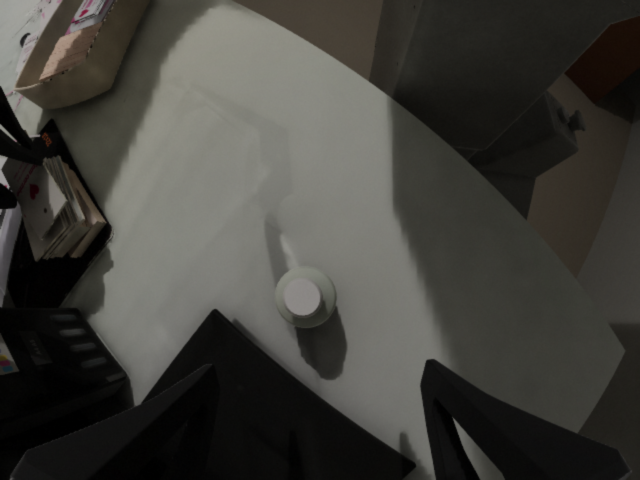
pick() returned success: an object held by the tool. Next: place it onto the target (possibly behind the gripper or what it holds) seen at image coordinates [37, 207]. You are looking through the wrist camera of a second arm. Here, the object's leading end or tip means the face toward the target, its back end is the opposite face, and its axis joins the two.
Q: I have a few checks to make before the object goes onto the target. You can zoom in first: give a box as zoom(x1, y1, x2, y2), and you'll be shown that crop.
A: zoom(0, 100, 220, 320)
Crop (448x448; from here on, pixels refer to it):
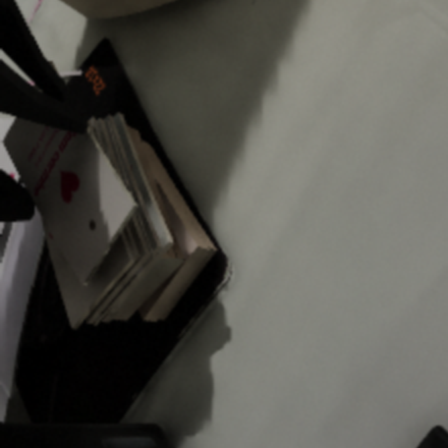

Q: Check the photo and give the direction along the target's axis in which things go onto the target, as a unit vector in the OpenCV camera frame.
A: [0.01, 0.16, 0.99]

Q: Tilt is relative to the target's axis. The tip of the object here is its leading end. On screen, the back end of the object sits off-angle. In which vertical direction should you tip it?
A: Up

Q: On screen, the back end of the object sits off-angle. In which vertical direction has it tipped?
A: Down

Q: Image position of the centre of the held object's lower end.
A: (64, 171)

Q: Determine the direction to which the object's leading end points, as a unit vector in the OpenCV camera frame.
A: [-0.07, -0.17, 0.98]

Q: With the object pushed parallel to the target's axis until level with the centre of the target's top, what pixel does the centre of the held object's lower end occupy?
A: (96, 185)

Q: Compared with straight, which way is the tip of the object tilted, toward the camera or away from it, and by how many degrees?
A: Away from the camera, 10°

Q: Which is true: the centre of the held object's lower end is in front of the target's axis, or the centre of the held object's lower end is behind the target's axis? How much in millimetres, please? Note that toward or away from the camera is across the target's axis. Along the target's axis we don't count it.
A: In front, 7.8 mm

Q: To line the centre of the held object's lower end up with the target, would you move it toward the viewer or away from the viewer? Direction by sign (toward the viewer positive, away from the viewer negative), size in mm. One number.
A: -7.8

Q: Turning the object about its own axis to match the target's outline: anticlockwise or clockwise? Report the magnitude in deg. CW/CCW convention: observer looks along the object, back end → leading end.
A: Clockwise, 3 degrees
